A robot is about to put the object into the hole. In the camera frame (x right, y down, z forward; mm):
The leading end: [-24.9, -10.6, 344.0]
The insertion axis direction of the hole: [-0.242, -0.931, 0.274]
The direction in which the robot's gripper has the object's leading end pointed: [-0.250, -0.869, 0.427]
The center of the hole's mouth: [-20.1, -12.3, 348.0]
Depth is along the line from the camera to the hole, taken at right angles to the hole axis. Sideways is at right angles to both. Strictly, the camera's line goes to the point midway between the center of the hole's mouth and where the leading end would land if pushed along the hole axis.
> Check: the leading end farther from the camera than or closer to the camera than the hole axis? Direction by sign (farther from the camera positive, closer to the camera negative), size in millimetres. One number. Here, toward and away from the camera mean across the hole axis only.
-3.4
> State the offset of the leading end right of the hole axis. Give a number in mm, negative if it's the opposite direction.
-5.3
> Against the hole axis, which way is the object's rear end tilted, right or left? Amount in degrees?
0.8 degrees right
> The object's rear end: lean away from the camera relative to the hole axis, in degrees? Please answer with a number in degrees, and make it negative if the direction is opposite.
-9.4
